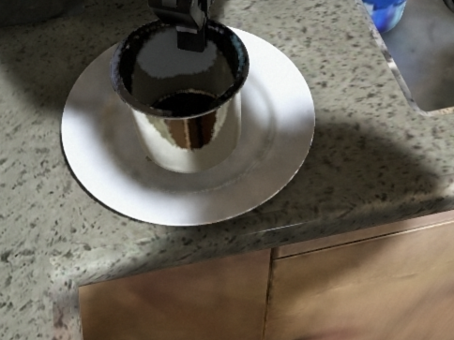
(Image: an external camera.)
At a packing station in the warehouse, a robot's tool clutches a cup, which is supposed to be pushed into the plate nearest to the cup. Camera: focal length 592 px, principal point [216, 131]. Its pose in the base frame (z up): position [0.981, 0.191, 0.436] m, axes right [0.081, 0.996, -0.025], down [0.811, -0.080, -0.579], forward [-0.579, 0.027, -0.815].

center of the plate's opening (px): [185, 111]
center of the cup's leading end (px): [189, 130]
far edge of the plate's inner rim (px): [176, 26]
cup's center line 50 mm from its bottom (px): [183, 91]
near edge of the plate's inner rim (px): [196, 218]
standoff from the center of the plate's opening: 17.2 mm
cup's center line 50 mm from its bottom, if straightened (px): [185, 91]
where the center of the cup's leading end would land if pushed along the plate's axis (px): [191, 141]

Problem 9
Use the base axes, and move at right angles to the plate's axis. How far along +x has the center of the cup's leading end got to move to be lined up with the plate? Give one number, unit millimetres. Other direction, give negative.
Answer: -33.2

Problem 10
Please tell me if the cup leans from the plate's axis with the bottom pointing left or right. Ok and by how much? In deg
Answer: right, 2°

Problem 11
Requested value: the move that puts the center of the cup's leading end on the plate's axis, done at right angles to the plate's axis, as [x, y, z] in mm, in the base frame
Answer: [-33.2, -3.2, 0.0]

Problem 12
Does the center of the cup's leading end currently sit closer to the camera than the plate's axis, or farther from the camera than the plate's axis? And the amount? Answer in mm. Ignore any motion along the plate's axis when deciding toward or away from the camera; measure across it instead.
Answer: closer, 33.3 mm

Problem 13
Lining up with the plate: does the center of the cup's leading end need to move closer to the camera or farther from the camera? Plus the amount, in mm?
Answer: farther, 33.3 mm

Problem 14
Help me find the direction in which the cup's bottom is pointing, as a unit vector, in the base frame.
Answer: [0.01, 0.03, -1.00]

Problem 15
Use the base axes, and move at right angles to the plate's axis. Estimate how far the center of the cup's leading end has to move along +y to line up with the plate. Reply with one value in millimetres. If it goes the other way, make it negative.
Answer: -3.2

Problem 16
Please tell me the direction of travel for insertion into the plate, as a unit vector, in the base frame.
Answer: [0.00, 0.00, -1.00]
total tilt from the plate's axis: 2°
